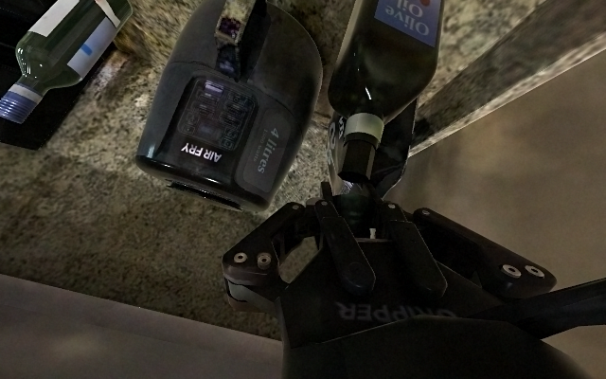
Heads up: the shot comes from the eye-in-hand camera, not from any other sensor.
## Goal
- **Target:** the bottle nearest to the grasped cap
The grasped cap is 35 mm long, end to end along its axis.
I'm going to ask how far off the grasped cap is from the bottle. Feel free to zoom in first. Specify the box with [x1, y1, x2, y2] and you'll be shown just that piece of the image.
[280, 140, 380, 240]
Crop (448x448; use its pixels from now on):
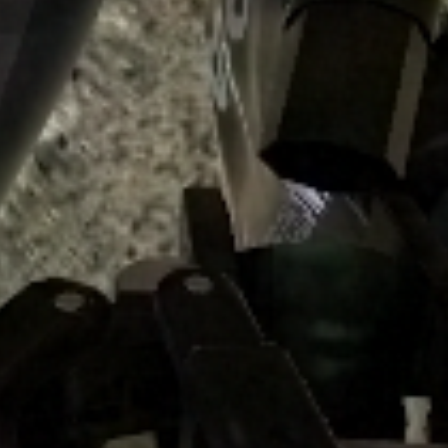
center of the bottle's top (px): (327, 167)
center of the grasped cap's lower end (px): (305, 268)
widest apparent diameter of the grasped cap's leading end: 179 px
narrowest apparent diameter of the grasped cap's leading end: 49 px
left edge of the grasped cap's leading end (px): (217, 267)
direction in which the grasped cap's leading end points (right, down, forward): [0.05, -0.95, 0.32]
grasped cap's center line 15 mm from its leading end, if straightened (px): (287, 350)
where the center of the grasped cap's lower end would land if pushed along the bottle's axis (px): (326, 174)

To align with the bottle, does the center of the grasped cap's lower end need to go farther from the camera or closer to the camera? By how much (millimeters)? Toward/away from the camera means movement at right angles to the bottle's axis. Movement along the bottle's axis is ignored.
3.4 mm closer

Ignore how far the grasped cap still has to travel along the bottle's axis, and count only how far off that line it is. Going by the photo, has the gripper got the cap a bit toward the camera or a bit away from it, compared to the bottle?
A bit away from the camera, 3.4 mm.

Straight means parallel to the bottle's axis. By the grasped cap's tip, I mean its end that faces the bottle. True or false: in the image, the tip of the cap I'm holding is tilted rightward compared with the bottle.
False
